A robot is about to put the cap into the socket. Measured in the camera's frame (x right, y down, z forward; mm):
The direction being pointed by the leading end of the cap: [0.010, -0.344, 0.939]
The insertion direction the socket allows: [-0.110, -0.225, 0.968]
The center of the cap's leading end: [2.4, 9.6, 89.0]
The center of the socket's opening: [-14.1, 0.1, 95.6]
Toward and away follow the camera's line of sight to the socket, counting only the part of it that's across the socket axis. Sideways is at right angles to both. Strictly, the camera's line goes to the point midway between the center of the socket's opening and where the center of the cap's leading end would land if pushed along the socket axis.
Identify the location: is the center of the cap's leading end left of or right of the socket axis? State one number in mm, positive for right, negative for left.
14.1
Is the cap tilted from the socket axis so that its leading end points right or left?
right
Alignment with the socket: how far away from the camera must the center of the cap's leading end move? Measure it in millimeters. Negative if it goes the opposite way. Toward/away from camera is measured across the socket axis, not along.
-10.0
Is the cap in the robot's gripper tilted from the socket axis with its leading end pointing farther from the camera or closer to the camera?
closer
